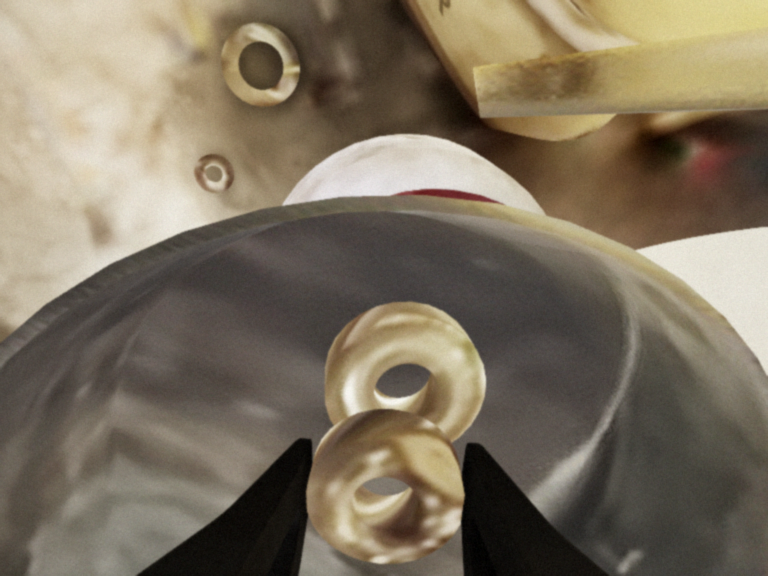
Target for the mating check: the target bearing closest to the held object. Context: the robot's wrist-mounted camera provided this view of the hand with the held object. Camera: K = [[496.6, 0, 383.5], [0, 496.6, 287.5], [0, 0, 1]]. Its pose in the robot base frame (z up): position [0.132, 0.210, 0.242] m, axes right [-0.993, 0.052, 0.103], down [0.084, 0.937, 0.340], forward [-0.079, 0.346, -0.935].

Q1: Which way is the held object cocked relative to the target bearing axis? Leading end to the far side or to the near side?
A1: far side
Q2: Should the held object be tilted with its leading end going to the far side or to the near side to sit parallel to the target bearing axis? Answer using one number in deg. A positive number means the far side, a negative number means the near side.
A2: -2
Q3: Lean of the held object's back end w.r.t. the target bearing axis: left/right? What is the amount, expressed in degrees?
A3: 8 degrees left
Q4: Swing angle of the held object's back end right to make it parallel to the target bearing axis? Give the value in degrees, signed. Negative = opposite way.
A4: +8
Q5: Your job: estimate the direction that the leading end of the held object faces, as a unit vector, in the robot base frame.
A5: [-0.14, 0.01, -0.99]
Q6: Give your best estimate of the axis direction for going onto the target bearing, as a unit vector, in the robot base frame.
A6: [0.00, 0.00, -1.00]
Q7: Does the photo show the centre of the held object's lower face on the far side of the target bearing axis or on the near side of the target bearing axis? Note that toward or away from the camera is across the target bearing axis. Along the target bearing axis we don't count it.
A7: far side
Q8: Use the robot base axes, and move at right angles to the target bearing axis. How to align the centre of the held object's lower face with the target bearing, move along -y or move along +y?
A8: -y
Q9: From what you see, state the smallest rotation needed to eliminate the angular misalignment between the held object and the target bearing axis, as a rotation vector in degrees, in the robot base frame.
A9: [-1, -8, 0]
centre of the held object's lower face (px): (386, 471)
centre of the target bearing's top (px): (406, 392)
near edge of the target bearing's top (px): (392, 318)
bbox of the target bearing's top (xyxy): [324, 317, 484, 459]
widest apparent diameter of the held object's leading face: 146 px
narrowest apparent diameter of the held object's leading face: 119 px
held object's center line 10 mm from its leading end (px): (384, 503)
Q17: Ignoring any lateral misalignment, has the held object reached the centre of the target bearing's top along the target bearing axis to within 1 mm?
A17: no
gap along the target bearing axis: 0.0118 m
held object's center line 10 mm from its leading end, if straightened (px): (391, 503)
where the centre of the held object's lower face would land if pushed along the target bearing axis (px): (381, 439)
